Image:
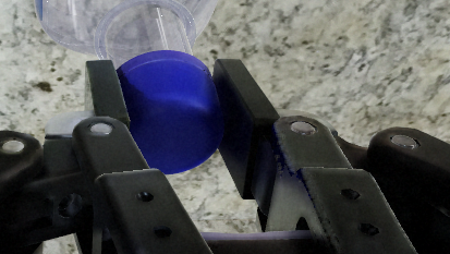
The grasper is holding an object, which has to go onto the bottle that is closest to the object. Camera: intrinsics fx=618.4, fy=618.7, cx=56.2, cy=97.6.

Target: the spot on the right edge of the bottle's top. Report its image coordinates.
(198, 72)
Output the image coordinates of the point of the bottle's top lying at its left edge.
(112, 93)
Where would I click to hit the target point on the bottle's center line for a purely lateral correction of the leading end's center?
(158, 96)
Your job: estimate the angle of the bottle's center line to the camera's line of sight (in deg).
43°
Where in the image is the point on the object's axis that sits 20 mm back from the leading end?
(169, 144)
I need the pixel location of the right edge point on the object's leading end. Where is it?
(212, 79)
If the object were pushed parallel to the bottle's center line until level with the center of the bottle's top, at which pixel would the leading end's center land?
(155, 78)
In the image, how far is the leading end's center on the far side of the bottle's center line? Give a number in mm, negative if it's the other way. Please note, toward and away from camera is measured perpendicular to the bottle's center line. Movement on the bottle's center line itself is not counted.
-2
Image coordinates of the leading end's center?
(158, 91)
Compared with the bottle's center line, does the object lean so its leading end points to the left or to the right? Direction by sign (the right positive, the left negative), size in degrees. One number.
1
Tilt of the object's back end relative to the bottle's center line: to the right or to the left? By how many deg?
left, 1°
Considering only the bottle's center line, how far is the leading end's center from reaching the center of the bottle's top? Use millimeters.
6 mm
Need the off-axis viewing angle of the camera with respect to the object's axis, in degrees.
44°
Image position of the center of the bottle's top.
(155, 83)
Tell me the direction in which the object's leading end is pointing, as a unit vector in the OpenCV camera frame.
[-0.03, -0.68, 0.73]
